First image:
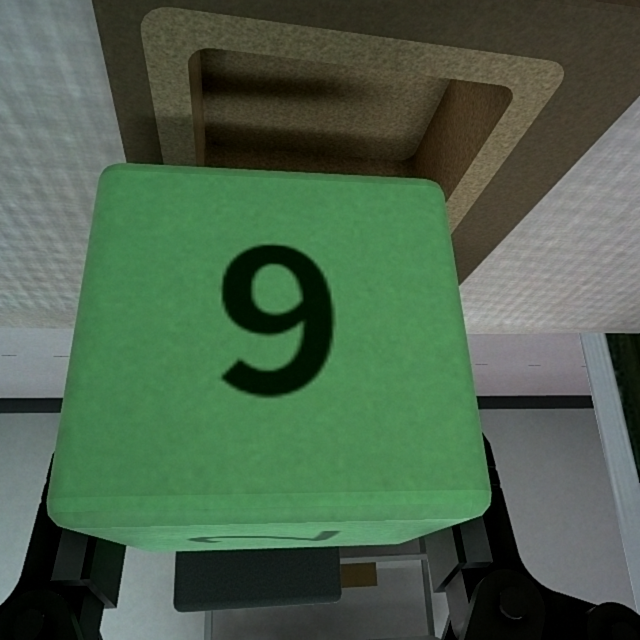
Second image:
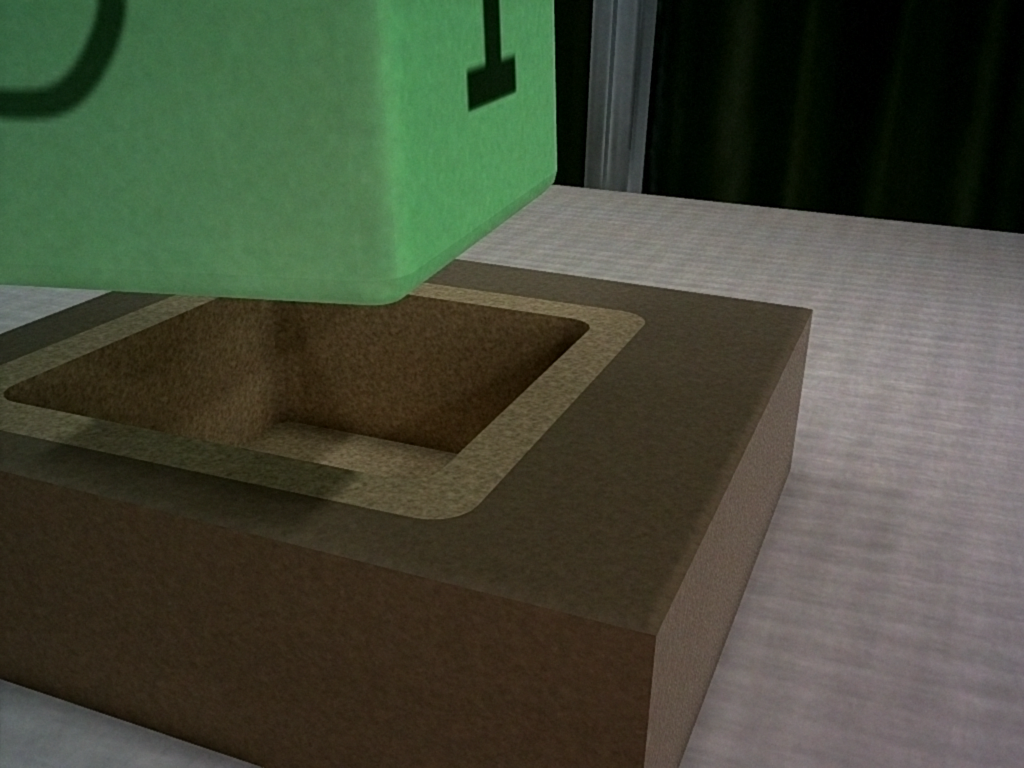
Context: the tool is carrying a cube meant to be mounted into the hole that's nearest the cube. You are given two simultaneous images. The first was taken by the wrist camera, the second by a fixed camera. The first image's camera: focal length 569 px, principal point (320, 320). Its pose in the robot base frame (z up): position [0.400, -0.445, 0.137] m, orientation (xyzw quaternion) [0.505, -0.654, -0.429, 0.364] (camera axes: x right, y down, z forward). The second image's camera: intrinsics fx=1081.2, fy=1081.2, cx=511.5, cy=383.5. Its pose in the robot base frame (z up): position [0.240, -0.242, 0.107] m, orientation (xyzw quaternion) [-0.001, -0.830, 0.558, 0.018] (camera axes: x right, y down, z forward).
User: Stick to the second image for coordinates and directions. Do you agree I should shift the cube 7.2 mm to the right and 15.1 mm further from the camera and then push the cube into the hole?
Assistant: Not yet. Swing the cube's rear end 3 deg to the right, pivoting on its leading end. Twist it 4 deg clockwise, as seen from its rear end. Then make that move, and push it straight in.
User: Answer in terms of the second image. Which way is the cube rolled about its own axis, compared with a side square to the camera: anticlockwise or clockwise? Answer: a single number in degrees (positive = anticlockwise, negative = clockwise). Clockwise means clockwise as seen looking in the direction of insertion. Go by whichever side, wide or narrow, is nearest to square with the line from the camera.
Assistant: -31
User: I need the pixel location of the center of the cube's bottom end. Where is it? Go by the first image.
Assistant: (276, 252)
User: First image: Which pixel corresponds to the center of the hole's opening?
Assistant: (333, 169)
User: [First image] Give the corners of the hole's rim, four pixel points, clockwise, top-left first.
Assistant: (188, 46), (528, 83), (420, 242), (196, 230)
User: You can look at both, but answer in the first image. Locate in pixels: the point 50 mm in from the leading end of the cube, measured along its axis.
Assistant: (276, 440)
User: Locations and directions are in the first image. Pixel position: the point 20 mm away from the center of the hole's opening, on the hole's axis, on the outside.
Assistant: (337, 230)
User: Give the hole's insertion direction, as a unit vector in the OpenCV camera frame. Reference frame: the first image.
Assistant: [-0.04, -0.93, 0.37]
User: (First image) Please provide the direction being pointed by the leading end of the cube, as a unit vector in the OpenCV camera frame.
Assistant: [-0.04, -0.91, 0.42]
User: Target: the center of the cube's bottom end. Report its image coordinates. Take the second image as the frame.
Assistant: (275, 231)
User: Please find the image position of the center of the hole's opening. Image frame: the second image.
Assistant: (325, 355)
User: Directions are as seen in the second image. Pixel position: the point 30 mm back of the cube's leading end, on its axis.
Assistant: (251, 27)
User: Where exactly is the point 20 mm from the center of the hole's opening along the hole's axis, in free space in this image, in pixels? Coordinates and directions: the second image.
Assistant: (321, 245)
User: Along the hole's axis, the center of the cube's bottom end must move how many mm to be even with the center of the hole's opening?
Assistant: 26.4 mm
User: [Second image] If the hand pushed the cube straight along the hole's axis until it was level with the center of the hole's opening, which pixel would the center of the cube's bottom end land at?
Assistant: (284, 389)
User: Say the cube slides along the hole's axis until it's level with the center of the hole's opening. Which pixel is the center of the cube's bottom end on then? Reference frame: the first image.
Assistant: (274, 169)
